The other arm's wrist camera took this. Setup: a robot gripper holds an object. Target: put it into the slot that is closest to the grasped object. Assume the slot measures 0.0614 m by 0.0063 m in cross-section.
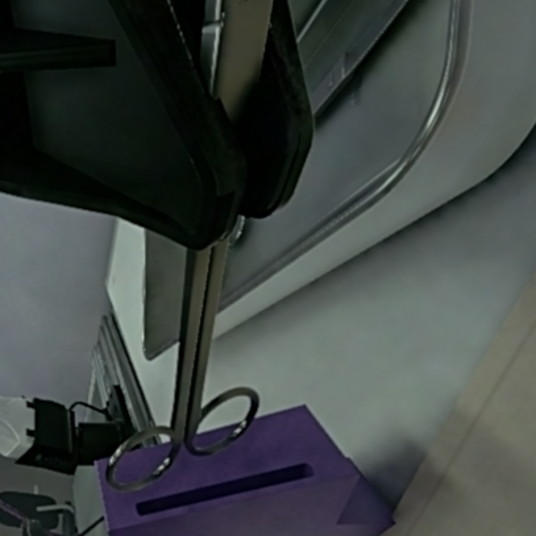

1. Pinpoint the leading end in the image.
[179, 467]

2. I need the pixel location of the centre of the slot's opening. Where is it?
[219, 490]

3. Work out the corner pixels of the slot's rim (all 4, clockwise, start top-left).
[134, 503], [308, 461], [317, 475], [138, 516]

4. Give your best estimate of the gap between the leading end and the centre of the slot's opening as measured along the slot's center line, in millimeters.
8

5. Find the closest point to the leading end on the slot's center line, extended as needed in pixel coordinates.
[220, 478]

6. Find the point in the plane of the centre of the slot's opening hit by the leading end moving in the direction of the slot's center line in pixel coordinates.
[180, 479]

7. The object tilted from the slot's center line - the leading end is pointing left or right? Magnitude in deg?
7 degrees left

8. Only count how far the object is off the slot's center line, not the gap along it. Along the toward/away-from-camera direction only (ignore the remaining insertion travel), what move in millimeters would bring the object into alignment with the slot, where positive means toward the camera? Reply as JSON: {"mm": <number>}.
{"mm": 6}

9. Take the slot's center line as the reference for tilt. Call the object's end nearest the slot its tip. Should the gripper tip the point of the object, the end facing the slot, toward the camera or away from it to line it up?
Toward the camera

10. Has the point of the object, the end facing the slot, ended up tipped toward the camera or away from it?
Away from it

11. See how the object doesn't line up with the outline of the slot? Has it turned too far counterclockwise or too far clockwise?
counterclockwise

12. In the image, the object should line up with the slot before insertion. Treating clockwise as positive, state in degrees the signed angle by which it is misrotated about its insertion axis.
-18°

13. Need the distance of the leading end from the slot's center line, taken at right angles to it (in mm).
15

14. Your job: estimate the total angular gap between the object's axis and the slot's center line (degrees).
8
